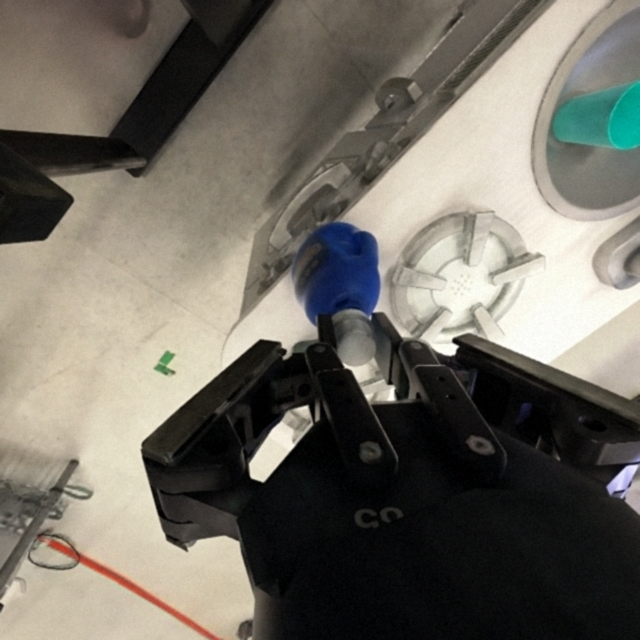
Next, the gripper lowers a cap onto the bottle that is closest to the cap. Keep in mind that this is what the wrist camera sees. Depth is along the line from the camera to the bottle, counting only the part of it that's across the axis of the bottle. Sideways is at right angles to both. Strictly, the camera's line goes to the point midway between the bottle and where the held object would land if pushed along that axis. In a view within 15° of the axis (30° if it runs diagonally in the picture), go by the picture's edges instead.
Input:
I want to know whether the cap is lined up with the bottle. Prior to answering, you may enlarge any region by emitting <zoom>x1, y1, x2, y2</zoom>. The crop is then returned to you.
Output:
<zoom>300, 260, 400, 360</zoom>
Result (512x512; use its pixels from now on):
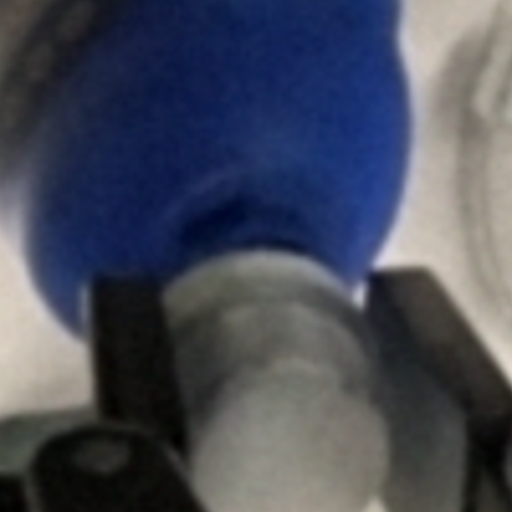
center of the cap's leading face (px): (252, 355)
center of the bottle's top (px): (254, 297)
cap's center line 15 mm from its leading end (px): (276, 420)
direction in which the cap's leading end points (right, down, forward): [-0.08, -0.40, 0.91]
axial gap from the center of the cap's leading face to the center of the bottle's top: 17 mm
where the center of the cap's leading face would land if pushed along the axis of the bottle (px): (221, 280)
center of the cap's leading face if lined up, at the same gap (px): (287, 372)
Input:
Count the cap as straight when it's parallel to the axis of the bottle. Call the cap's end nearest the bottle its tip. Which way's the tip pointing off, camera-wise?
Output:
Away from the camera.
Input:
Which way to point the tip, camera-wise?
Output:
Toward the camera.
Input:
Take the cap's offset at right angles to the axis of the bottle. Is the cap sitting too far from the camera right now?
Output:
No
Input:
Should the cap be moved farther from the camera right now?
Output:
Yes
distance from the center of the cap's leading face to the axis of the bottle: 5 mm
